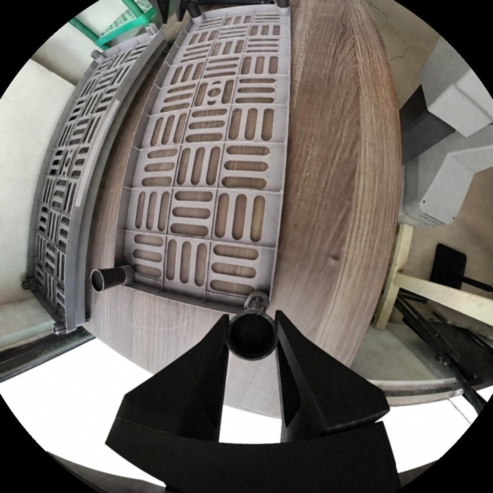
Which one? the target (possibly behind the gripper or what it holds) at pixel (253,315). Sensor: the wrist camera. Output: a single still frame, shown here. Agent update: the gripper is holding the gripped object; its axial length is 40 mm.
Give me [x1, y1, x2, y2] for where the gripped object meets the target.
[190, 290, 300, 400]
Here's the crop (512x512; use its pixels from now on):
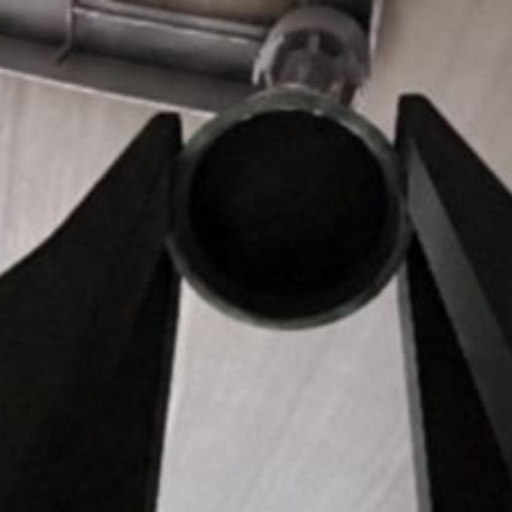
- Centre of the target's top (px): (293, 118)
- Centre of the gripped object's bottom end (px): (289, 157)
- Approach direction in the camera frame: [0.17, -0.03, 0.99]
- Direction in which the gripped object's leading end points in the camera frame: [0.03, 0.22, 0.97]
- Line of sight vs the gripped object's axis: 10°
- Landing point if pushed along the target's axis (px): (315, 85)
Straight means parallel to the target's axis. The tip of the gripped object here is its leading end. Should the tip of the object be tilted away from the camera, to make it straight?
No
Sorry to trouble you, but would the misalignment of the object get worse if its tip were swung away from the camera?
Yes
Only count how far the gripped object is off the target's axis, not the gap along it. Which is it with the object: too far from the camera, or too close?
Too close to the camera, 7.9 mm.
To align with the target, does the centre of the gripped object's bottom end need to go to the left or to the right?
Left
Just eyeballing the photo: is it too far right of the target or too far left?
It's too far right.
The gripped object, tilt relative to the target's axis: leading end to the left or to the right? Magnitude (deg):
3° left
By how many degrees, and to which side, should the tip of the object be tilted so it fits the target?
3° to the right
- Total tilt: 16°
